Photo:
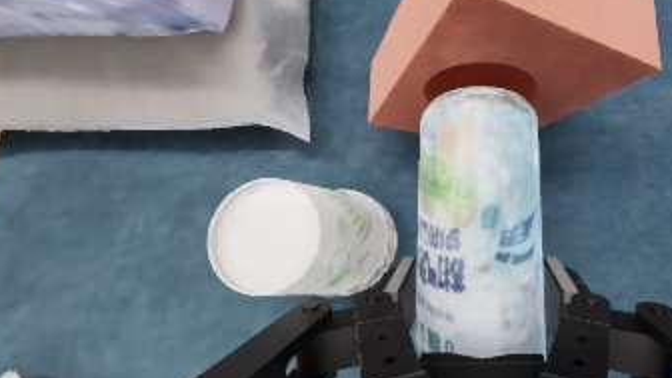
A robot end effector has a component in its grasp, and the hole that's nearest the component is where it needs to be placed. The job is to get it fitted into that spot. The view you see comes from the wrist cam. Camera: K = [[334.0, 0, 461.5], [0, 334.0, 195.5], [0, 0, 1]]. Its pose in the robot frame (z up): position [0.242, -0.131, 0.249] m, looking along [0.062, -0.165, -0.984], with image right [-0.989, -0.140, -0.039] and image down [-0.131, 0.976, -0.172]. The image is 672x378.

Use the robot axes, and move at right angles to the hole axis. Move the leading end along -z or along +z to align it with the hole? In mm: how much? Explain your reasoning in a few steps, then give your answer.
Move right ≈ 1.0 mm, along [-0.99, -0.14, 0.02]
Move farther from the camera ≈ 8.7 mm, along [-0.02, 0.00, -1.00]
z: 1.0 × 0.02 + 8.7 × -1.0 = -8.7 mm
Answer: 8.7 mm -z
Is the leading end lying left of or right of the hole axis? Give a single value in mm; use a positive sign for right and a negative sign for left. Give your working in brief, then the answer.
Leading end at [478, 110], hole at [480, 94]
Gap along the axis ≈ 12.6 mm
Pushed straight in, it lands at [478, 86]
Its miss has a component of 1.9 px left
Scale that way ≈ 2.01 px/mm
Offset = 1.9 / 2.01 = 0.9 mm
Answer: -0.9
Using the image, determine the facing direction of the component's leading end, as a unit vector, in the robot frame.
[0.14, -0.99, 0.01]
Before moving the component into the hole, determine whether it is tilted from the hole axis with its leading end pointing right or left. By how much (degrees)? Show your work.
Leading end at [478, 110]
50 mm back along its center line: [479, 213]
If it were straight, that would be at [479, 213]
The difference has a component of 0.1 px left
At about 2.2 px/mm, that's 0.1 / 2.2 = 0.0 mm
Its tail end leans asin(0.0 / 50) = 0° that way
Answer: 0 deg
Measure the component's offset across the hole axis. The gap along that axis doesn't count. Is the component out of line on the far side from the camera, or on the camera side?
On the camera side, 8.7 mm.
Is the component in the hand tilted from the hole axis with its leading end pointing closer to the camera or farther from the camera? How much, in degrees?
0 deg
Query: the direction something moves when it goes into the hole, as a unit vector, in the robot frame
[0.14, -0.99, 0.00]
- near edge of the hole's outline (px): [480, 62]
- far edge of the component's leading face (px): [478, 128]
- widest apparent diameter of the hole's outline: 115 px
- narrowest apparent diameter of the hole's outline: 55 px
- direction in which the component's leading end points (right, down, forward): [0.00, -0.99, 0.17]
